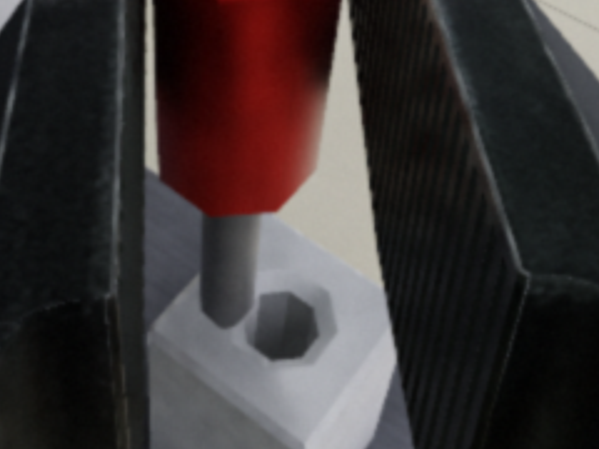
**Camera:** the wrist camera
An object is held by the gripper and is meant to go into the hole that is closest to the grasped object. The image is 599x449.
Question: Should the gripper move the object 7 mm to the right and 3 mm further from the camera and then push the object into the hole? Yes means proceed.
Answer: Yes. It's already straight, so go ahead.
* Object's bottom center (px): (225, 320)
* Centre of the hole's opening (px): (281, 316)
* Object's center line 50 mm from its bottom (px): (241, 36)
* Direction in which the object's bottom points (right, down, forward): [-0.03, 0.72, 0.69]
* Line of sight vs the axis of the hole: 30°
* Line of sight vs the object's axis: 28°
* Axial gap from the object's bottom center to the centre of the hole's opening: 3 mm
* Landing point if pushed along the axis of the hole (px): (224, 332)
